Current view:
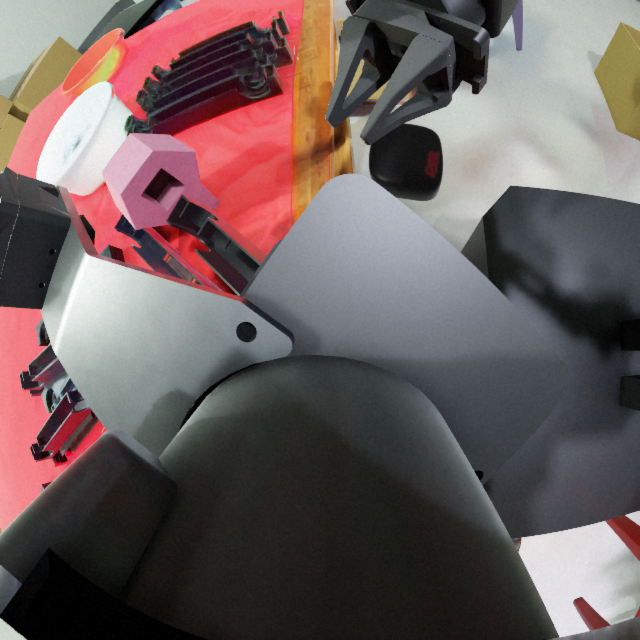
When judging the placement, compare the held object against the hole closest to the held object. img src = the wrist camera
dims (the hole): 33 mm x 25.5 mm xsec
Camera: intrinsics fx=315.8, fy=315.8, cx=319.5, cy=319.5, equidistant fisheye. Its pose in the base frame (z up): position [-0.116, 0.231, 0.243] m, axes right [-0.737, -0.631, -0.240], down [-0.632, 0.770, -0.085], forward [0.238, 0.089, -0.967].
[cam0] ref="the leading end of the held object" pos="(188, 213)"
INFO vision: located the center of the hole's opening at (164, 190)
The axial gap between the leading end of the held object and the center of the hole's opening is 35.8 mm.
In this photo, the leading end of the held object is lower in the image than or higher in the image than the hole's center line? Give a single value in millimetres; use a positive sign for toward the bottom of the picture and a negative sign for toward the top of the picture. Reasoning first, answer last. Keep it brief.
Leading end at (188, 213), hole at (164, 190)
Gap along the axis ≈ 35.8 mm
Pushed straight in, it lands at (165, 192)
Its miss has a component of 1.1 px toward the bottom of the picture
Scale that way ≈ 1.3 px/mm
Offset = 1.1 / 1.3 = 0.8 mm
Answer: 0.8

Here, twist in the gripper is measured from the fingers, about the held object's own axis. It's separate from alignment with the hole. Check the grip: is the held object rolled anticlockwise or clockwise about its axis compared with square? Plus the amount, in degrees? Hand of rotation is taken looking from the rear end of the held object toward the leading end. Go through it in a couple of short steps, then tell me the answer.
Across its leading end, its midline runs from (180, 226) to (196, 200)
Square in the fingers, that would run from (180, 226) to (196, 201)
So it's rolled about 1° anticlockwise
Answer: Anticlockwise, 1 deg

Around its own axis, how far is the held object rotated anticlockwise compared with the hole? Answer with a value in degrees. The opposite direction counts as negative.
8

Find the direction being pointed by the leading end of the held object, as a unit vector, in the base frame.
[1.00, -0.01, -0.08]

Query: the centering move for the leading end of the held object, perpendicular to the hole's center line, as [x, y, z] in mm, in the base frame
[0.0, -1.1, 2.2]

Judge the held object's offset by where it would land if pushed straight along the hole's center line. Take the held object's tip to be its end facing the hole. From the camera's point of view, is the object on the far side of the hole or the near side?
The far side

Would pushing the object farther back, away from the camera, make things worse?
Yes

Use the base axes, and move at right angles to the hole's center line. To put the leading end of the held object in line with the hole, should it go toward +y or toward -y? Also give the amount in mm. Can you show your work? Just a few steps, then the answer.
Move toward the bottom of the picture ≈ -0.8 mm, along [0.01, 0.99, 0.12]
Move further from the camera ≈ -2.4 mm, along [0.00, 0.12, -0.99]
y: -0.8 × 0.99 + -2.4 × 0.12 = -1.1 mm
Answer: -y, 1.1 mm

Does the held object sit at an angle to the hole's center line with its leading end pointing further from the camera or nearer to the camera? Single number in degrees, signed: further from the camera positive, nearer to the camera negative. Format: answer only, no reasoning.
5

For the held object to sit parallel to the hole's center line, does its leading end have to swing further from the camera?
No

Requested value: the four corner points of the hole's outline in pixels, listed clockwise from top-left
(161, 167), (186, 186), (167, 211), (140, 195)

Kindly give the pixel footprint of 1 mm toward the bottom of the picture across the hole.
1.3

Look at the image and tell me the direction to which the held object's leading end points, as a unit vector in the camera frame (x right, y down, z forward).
[-0.71, -0.63, 0.32]

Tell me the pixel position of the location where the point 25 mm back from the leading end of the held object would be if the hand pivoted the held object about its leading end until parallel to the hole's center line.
(207, 231)

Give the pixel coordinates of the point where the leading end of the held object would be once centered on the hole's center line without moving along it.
(187, 211)

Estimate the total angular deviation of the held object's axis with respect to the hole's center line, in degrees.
5 deg
